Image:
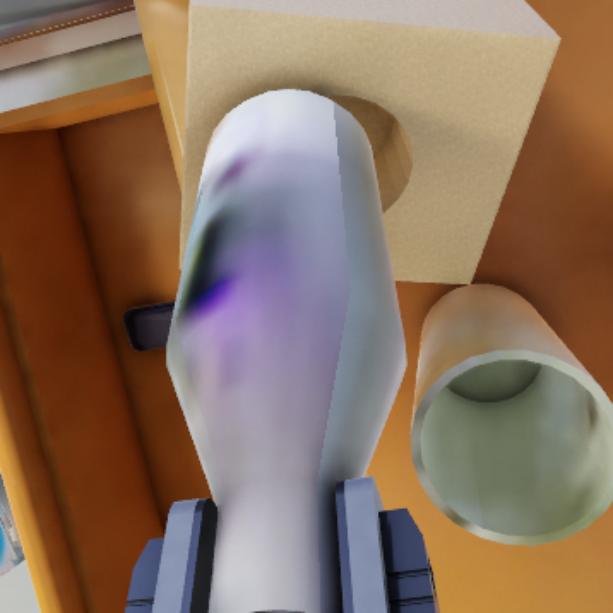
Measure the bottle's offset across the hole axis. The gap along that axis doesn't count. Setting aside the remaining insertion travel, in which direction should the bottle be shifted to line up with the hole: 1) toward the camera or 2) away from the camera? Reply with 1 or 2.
2
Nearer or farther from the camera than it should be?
nearer
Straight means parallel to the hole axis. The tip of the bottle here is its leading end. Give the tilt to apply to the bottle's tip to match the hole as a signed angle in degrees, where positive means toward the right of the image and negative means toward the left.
-3.8°
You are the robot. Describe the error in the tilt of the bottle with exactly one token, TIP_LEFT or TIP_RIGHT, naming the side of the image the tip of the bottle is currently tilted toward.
TIP_RIGHT
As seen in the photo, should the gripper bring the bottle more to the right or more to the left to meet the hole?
It should bring it more to the right.
